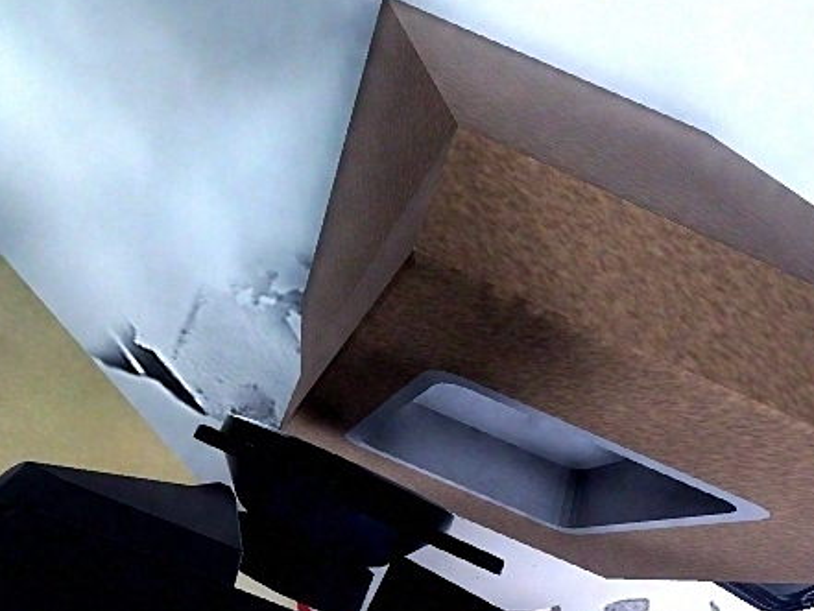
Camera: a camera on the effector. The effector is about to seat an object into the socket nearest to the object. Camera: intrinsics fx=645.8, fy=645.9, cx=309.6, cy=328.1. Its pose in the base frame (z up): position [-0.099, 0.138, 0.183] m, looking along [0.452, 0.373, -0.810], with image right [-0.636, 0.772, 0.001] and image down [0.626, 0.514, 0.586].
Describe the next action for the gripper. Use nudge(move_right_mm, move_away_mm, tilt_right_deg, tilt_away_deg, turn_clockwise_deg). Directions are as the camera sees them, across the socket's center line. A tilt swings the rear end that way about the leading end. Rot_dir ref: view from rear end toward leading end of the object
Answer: nudge(32.7, 7.3, 5, -10, -1)
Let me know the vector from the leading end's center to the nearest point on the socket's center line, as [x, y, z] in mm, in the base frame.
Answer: [-12.5, 30.0, 8.1]
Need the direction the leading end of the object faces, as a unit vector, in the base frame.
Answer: [-0.72, -0.07, -0.69]
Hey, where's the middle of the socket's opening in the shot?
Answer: (516, 469)
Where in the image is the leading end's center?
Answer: (340, 459)
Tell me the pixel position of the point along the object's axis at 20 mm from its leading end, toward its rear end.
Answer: (298, 559)
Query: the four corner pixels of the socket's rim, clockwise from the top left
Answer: (356, 440), (443, 378), (750, 511), (564, 529)
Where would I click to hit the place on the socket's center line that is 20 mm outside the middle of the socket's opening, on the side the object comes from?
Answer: (491, 569)
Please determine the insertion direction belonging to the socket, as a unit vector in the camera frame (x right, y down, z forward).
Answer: [0.35, -0.85, 0.39]
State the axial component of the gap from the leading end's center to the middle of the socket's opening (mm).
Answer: 11.4 mm
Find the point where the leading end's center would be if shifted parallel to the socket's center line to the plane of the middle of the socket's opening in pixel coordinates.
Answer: (359, 406)
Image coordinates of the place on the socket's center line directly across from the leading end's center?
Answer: (502, 525)
